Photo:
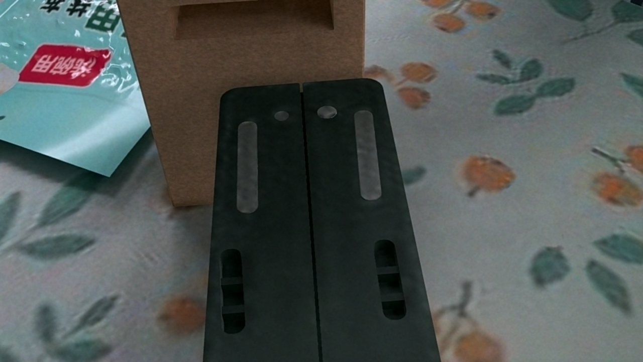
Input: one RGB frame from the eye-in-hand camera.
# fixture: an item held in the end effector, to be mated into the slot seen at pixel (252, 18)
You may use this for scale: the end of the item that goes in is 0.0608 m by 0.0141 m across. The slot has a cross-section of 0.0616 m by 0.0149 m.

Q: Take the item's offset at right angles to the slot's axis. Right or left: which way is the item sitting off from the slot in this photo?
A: right
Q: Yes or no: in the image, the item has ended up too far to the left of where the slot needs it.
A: No
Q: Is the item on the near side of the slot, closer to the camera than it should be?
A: No
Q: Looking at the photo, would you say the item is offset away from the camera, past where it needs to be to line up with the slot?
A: Yes
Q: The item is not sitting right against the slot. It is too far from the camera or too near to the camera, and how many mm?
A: Too far from the camera, by 24 mm.
